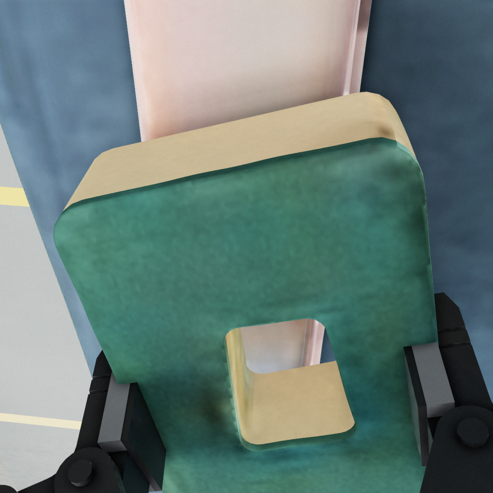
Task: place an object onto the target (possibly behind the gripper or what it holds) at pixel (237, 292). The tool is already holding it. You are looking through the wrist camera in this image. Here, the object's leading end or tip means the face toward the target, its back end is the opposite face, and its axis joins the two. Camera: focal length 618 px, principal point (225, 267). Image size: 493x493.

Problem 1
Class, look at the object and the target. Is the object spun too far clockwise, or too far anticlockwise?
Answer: anticlockwise
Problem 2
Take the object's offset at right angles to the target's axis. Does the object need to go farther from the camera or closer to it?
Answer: Farther from the camera, by 5.5 mm.
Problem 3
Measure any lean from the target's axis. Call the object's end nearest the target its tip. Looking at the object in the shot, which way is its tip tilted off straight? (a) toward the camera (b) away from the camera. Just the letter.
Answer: b
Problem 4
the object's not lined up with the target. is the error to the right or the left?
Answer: to the right
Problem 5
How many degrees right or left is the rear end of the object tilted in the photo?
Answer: 2° right.
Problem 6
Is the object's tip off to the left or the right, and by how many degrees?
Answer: The left, 2°
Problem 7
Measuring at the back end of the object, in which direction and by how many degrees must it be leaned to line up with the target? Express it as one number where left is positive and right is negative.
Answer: +2°
